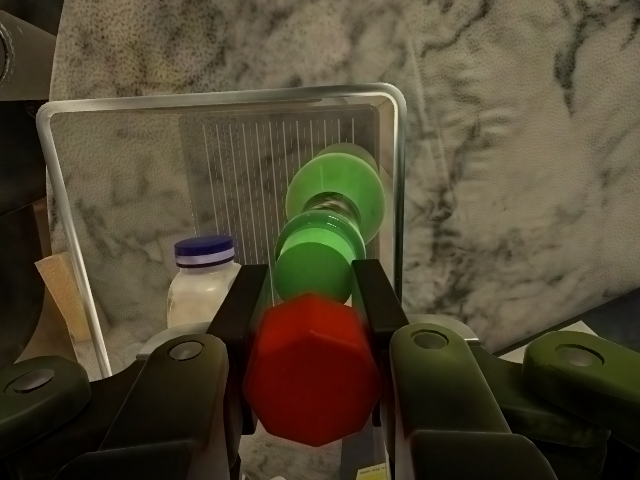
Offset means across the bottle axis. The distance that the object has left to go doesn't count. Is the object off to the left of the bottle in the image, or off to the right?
It's off to the right.
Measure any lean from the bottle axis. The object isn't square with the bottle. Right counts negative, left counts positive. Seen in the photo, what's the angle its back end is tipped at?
-7.1°
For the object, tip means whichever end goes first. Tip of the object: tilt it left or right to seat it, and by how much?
Right by 7.1°
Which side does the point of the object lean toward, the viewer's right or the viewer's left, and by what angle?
The viewer's left, 7.1°
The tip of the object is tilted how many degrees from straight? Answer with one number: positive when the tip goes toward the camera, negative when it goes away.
-2.5°
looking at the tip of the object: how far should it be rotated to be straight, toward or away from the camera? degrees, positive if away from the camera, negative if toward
-2.5°
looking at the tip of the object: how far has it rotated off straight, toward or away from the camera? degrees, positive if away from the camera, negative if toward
+2.5°
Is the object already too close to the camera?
No
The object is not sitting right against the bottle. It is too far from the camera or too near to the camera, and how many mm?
Too far from the camera, by 1.5 mm.
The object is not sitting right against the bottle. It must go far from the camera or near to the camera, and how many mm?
Near to the camera, by 1.5 mm.
